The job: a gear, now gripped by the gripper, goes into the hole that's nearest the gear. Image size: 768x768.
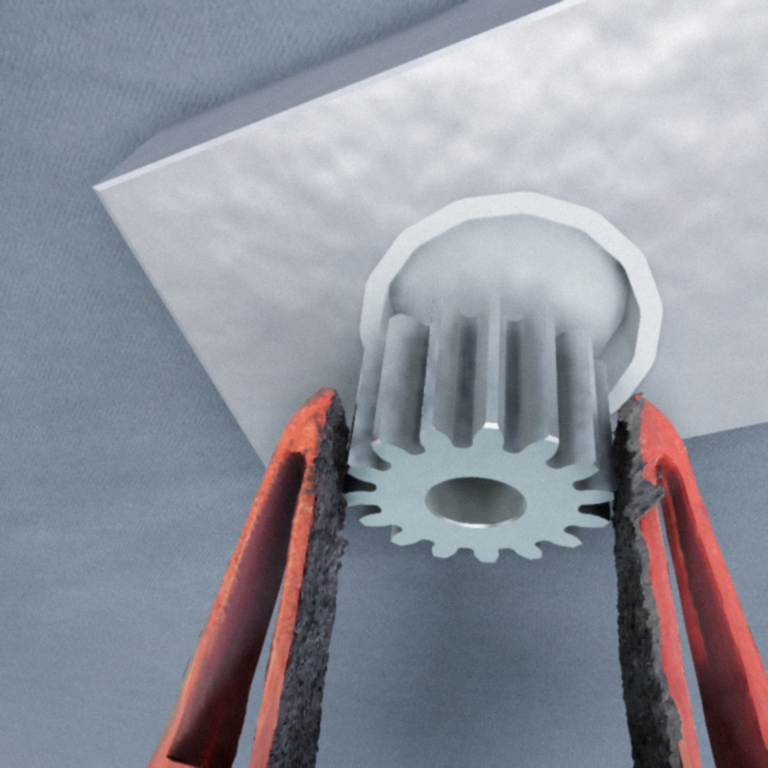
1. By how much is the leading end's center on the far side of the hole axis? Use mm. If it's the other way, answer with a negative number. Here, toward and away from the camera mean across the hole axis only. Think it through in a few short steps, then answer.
Leading end at [480, 377], hole at [506, 334]
Gap along the axis ≈ 12.4 mm
Pushed straight in, it lands at [482, 340]
Its miss has a component of 6.0 px away from the camera
Scale that way ≈ 4.5 px/mm
Offset = 6.0 / 4.5 = 1.3 mm
So: 1.3
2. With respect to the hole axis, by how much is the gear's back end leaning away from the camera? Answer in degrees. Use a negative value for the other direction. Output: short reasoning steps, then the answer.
Leading end at [480, 377]
20 mm back along its center line: [476, 474]
If it were straight, that would be at [478, 451]
The difference has a component of 26.7 px away from the camera
At about 4.78 px/mm, that's 26.7 / 4.78 = 5.6 mm
Its back end leans asin(5.6 / 20) = 16° that way, so its leading end points towards the camera
So: 16
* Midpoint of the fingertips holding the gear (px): [477, 416]
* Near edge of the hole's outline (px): [509, 213]
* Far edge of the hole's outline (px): [504, 434]
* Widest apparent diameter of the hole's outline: 261 px
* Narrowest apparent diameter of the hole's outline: 218 px
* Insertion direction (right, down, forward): [0.12, -0.58, 0.81]
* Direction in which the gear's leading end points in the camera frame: [0.11, -0.78, 0.61]
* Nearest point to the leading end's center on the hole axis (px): [506, 371]
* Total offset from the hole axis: 4.8 mm
